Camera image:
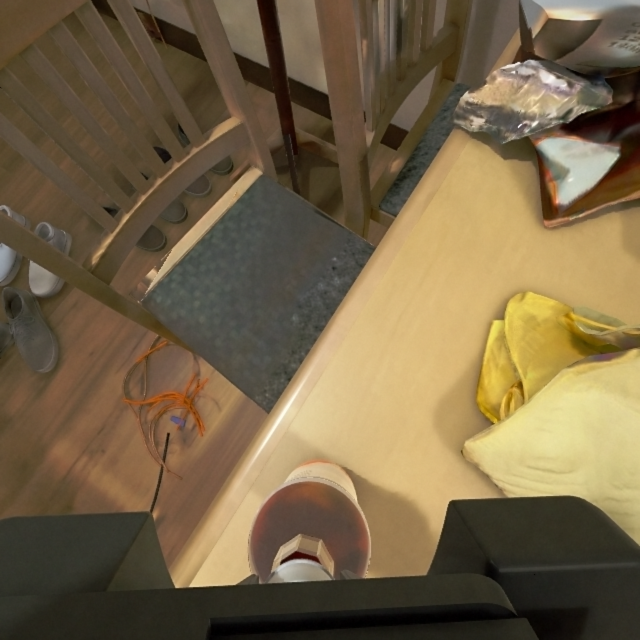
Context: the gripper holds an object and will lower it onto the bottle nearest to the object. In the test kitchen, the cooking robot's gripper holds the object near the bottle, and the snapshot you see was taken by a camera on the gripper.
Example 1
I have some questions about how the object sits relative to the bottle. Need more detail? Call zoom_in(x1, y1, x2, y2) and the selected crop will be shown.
zoom_in(220, 500, 360, 640)
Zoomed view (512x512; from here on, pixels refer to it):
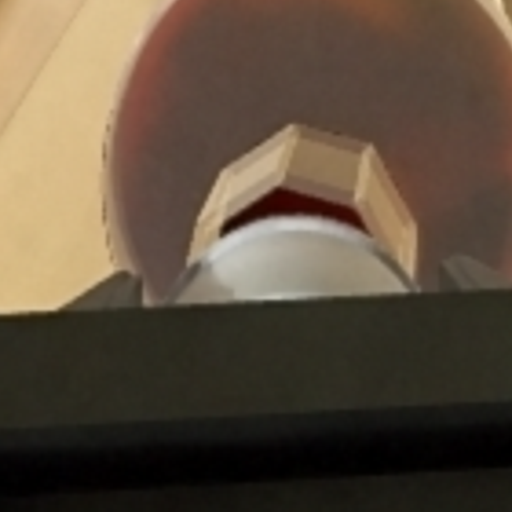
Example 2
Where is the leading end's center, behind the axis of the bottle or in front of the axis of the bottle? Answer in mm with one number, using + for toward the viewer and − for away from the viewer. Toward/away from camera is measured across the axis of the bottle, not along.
-6.1
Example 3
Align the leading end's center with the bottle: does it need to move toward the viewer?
yes
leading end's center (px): (292, 392)
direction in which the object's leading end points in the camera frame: [-0.05, 0.32, 0.95]
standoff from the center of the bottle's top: 3.6 mm
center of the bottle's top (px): (292, 306)
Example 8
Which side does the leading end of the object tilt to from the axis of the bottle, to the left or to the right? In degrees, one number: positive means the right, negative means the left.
-5
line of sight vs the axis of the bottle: 19 degrees
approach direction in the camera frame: [0.05, 0.29, 0.96]
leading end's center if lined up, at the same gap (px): (288, 319)
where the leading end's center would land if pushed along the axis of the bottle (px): (295, 377)
